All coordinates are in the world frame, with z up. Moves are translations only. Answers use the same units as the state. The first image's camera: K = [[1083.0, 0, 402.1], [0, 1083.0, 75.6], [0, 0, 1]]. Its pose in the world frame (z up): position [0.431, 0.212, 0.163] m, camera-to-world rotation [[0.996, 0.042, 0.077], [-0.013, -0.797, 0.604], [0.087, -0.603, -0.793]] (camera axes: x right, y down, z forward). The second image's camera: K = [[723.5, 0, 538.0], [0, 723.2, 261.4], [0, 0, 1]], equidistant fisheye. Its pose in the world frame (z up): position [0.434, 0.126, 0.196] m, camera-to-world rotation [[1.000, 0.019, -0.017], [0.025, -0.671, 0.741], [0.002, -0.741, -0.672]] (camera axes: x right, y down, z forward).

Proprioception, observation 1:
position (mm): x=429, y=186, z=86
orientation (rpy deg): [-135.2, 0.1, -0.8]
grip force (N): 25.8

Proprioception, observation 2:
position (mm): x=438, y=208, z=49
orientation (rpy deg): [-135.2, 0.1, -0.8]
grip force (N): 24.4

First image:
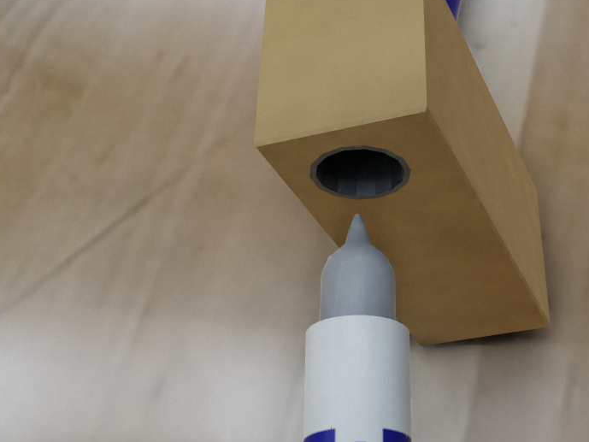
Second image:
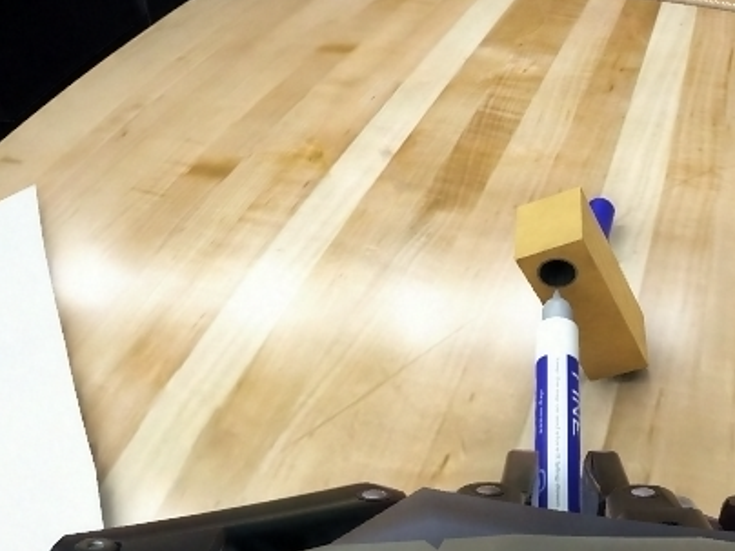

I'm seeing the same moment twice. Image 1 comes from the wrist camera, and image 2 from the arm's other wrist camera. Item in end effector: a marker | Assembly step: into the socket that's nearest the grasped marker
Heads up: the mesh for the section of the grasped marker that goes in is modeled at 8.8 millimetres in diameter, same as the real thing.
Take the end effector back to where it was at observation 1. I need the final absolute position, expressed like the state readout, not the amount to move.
x=429, y=186, z=86
